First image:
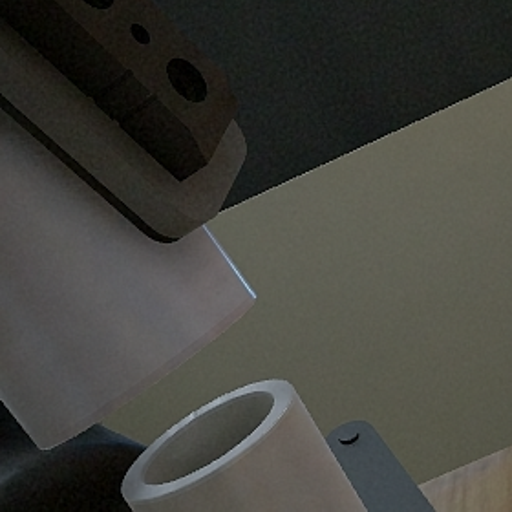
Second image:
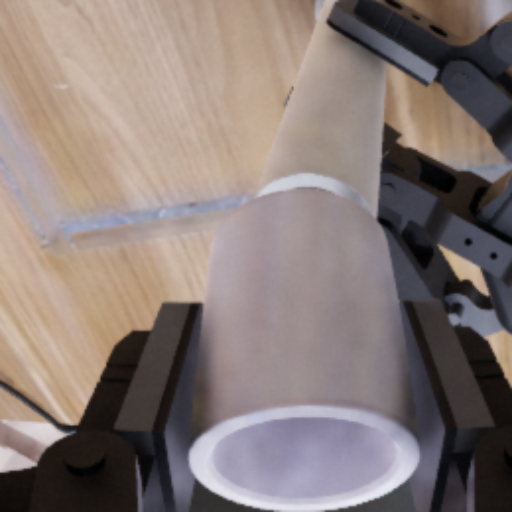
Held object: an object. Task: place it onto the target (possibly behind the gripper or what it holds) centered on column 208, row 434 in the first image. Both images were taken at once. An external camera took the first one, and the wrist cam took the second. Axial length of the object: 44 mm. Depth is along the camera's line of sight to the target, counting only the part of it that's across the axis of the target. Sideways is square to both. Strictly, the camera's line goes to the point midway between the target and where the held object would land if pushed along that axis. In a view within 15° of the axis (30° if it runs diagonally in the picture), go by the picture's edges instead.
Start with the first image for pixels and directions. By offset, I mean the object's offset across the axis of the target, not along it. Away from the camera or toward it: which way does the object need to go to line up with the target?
away

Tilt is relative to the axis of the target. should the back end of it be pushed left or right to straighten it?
right

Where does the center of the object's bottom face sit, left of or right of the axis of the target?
Left

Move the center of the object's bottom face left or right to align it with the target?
Right

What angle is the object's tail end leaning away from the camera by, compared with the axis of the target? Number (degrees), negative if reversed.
10

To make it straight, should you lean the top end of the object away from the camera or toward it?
toward
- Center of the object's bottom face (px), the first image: [153, 370]
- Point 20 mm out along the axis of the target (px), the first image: [136, 318]
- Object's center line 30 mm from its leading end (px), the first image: [20, 192]
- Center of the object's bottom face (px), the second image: [299, 258]
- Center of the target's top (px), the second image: [310, 229]
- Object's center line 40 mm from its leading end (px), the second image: [304, 445]
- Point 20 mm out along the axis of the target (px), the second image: [296, 294]
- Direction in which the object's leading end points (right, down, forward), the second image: [0.04, -0.68, 0.73]
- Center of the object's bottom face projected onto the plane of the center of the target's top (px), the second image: [308, 217]
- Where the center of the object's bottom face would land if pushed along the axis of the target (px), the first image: [200, 446]
